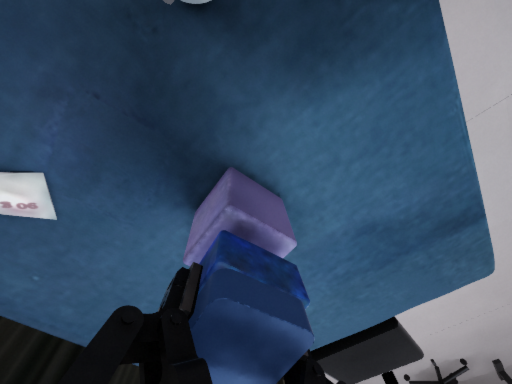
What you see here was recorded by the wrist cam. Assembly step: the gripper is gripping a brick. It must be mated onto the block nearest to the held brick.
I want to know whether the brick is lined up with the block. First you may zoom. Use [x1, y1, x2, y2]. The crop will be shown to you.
[150, 124, 410, 384]
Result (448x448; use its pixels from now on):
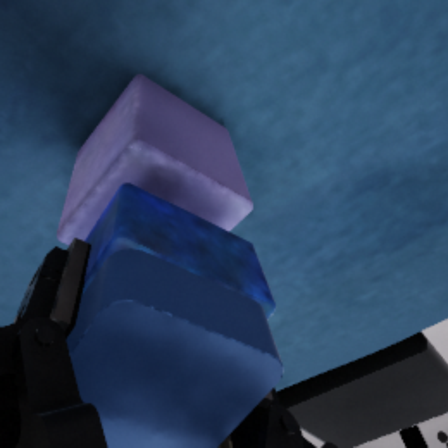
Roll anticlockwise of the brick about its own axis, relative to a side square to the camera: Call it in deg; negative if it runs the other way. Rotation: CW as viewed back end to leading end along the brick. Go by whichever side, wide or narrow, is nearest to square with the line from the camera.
-31
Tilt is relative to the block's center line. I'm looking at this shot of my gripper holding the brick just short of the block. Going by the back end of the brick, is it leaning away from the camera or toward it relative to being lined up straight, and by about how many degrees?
Toward the camera, 10°
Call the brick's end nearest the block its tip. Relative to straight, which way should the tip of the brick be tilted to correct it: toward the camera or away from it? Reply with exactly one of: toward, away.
toward
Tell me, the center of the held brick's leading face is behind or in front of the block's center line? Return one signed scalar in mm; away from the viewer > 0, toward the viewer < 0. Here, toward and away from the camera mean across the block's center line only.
0.2
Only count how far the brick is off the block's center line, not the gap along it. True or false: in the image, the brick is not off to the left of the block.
False
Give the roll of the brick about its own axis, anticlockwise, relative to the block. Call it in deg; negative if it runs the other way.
4
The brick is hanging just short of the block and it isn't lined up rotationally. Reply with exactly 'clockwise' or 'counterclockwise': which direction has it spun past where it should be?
counterclockwise
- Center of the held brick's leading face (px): [153, 269]
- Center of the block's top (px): [155, 226]
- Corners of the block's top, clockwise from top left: [135, 143], [255, 210], [169, 288], [55, 241]
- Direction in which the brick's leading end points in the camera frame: [-0.08, -0.35, 0.94]
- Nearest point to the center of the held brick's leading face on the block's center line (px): [156, 269]
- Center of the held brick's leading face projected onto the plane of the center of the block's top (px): [152, 226]
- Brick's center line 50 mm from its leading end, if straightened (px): [155, 408]
